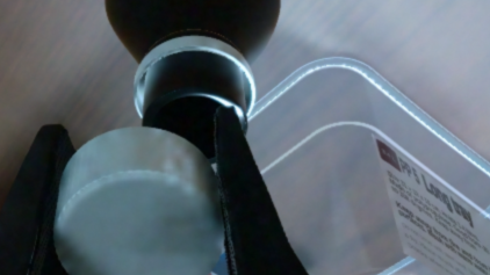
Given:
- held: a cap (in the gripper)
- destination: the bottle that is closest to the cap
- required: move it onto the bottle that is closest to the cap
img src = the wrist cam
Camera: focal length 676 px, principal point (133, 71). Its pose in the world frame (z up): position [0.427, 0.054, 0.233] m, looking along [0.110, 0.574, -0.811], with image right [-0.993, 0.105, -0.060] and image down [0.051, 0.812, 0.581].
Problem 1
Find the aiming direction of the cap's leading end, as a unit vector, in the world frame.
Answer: [0.07, 0.17, -0.98]
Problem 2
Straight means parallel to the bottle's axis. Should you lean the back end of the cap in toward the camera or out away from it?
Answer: away
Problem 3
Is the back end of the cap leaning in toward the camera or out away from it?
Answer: toward
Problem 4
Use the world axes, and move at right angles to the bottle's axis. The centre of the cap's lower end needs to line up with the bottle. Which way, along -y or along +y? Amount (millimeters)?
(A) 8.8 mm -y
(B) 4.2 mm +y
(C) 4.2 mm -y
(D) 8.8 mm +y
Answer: D
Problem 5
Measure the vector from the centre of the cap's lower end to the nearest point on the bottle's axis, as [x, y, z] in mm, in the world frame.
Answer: [-10.6, 8.8, 0.0]
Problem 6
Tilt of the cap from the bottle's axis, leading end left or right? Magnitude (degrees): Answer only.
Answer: 3 deg left
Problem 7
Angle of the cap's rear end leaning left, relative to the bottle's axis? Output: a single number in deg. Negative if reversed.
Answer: -3
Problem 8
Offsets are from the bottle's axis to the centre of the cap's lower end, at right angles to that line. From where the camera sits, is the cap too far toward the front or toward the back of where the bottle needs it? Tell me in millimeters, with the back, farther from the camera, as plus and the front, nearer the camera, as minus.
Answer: -7.8 mm
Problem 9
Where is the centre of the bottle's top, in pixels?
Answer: (194, 129)
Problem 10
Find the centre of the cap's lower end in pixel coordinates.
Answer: (138, 195)
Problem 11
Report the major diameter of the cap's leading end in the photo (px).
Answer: 159
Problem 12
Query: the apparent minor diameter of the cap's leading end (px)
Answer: 131
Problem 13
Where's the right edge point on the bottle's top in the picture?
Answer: (248, 131)
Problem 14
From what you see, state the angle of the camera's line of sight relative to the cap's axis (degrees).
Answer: 36
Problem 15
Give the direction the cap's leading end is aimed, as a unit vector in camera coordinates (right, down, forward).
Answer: [0.01, -0.43, 0.90]
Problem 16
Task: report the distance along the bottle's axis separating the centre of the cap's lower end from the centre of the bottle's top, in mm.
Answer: 29.1
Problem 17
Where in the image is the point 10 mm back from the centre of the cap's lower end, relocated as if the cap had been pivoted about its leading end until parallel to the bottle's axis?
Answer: (135, 235)
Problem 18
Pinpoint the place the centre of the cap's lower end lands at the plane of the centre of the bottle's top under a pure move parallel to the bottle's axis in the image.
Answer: (145, 101)
